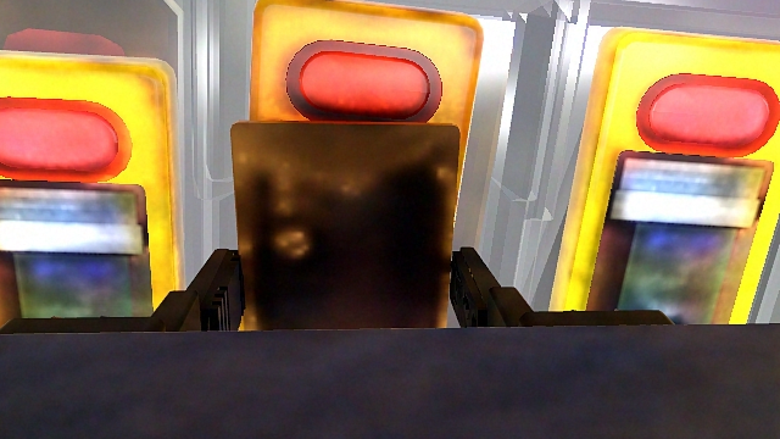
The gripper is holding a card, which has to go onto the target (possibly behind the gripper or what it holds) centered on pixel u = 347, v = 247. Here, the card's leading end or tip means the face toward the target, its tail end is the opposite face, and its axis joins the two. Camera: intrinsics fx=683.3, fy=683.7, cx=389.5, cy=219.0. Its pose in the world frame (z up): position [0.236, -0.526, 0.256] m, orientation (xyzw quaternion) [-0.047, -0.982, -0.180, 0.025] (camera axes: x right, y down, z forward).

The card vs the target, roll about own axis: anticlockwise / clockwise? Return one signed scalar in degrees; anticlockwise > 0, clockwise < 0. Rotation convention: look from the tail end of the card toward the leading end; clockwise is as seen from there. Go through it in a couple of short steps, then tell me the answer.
Across its leading end, its midline runs from (241, 281) to (448, 281)
Matched to the target, that would run from (241, 272) to (447, 289)
So it's rolled about 5° anticlockwise
Final answer: 5

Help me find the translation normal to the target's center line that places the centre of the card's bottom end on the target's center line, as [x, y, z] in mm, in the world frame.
[-1.1, -5.2, 0.0]

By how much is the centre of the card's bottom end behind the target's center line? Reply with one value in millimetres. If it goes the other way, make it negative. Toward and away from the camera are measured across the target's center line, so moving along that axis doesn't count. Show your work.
Leading end at (346, 281), target at (347, 247)
Gap along the axis ≈ 10.5 mm
Pushed straight on, it lands at (345, 264)
Its miss has a component of 17.3 px away from the viewer
Scale that way ≈ 3.3 px/mm
Offset = 17.3 / 3.3 = 5.2 mm
Final answer: 5.2

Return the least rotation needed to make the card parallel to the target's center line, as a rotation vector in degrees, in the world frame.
[3, -1, 0]

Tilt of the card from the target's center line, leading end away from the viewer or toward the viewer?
toward

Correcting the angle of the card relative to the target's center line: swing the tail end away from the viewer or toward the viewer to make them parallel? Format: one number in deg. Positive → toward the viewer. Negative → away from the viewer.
3

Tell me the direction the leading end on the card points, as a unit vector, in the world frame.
[-0.02, -0.05, -1.00]

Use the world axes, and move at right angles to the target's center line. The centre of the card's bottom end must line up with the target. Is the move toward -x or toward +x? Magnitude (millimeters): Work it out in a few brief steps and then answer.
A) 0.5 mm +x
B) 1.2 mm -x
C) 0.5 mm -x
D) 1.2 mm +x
Move to the right ≈ 0.7 mm, along [-1.00, 0.09, 0.00]
Move away from the viewer ≈ -5.2 mm, along [0.09, 1.00, 0.00]
x: 0.7 × -1.0 + -5.2 × 0.09 = -1.2 mm
Final answer: B

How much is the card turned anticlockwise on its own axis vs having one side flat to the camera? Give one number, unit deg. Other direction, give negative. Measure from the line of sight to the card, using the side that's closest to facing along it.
0

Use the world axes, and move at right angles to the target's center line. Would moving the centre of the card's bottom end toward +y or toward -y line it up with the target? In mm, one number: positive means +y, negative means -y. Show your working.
Move to the right ≈ 0.7 mm, along [-1.00, 0.09, 0.00]
Move away from the viewer ≈ -5.2 mm, along [0.09, 1.00, 0.00]
y: 0.7 × 0.09 + -5.2 × 1.0 = -5.1 mm
Final answer: -5.1

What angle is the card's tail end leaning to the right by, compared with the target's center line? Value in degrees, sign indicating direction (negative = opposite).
-1
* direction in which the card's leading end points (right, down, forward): [-0.06, -0.40, 0.91]
